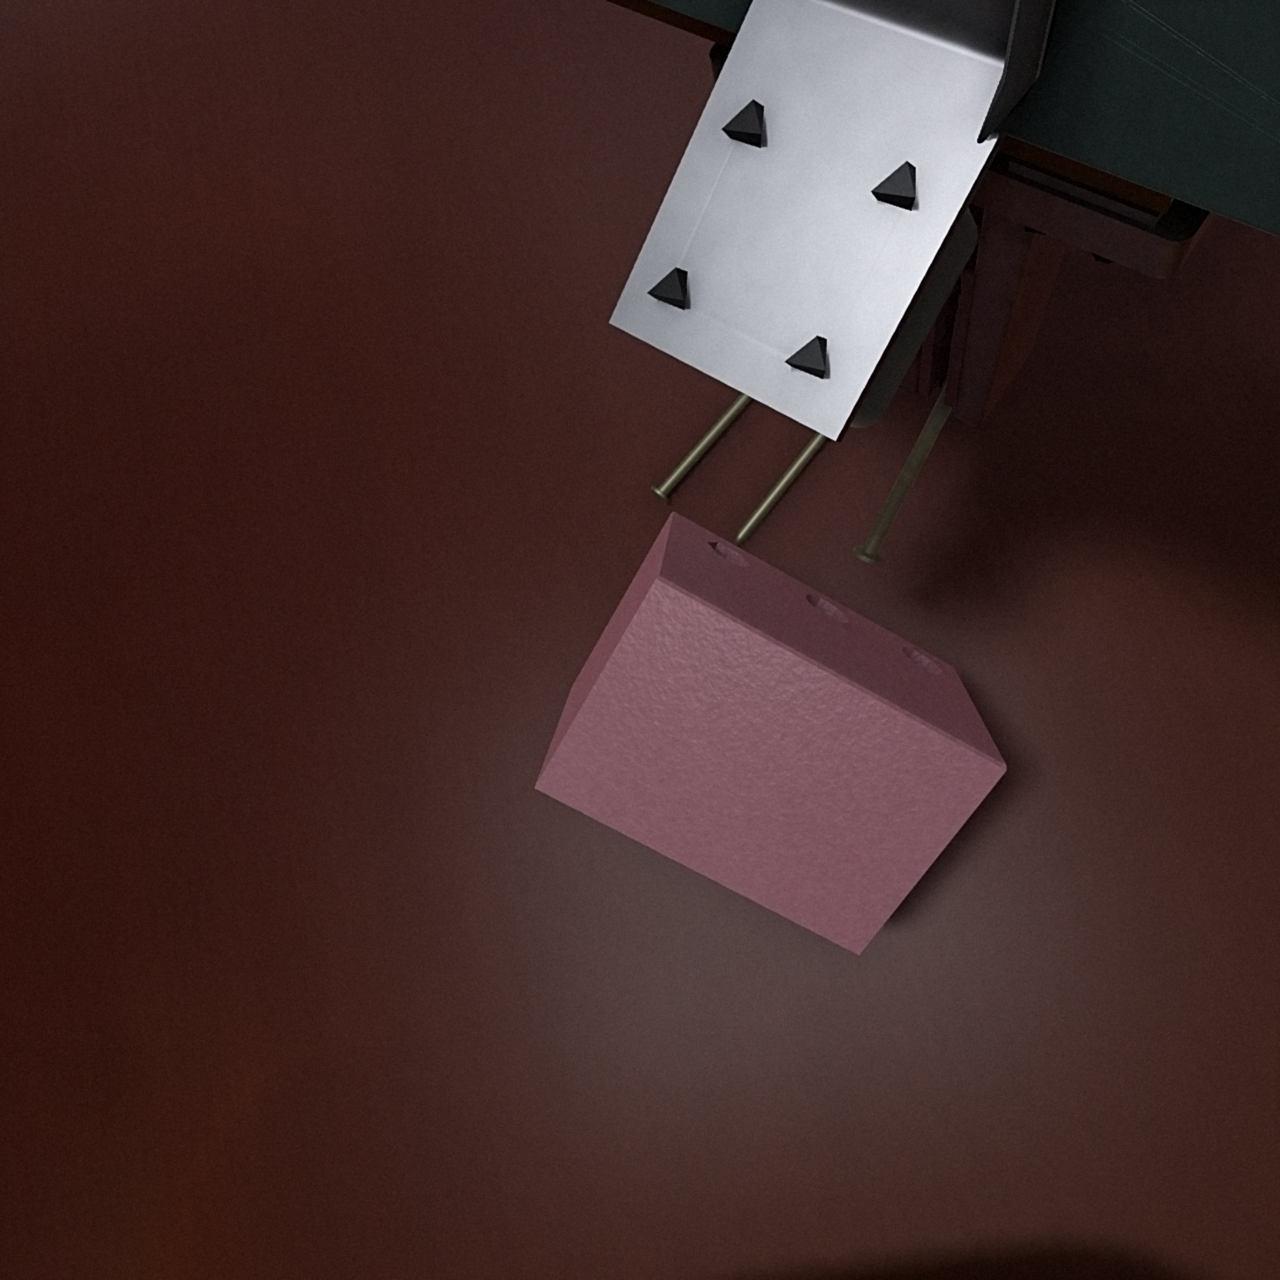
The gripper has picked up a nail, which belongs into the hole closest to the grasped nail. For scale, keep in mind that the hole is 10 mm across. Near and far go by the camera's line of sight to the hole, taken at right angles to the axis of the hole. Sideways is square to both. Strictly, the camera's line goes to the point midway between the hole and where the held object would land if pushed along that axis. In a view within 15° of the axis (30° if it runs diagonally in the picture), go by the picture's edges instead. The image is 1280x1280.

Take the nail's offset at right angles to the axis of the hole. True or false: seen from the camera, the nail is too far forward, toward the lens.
False
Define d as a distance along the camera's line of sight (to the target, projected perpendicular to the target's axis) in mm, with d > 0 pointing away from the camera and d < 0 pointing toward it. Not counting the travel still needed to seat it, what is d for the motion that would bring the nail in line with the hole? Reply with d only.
-3.9
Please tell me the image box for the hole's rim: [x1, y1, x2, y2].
[805, 594, 848, 623]
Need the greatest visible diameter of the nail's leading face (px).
30
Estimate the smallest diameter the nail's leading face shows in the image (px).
9
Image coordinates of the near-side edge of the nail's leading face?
(864, 561)
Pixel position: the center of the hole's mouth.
(827, 608)
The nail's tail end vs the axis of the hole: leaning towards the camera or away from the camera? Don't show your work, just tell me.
towards
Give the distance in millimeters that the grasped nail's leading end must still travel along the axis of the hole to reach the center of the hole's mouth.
12.3 mm
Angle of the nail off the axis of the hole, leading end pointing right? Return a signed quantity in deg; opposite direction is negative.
6
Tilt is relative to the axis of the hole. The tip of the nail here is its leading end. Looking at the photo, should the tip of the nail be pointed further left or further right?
It should be pointed further left.
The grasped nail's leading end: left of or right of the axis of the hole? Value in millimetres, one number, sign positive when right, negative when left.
0.9
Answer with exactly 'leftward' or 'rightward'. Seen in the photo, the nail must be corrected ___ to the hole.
leftward
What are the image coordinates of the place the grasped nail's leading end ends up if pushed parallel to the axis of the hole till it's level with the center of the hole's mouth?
(833, 607)
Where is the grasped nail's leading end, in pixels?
(866, 556)
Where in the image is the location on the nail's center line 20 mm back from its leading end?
(912, 467)
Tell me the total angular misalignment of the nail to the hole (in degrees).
11
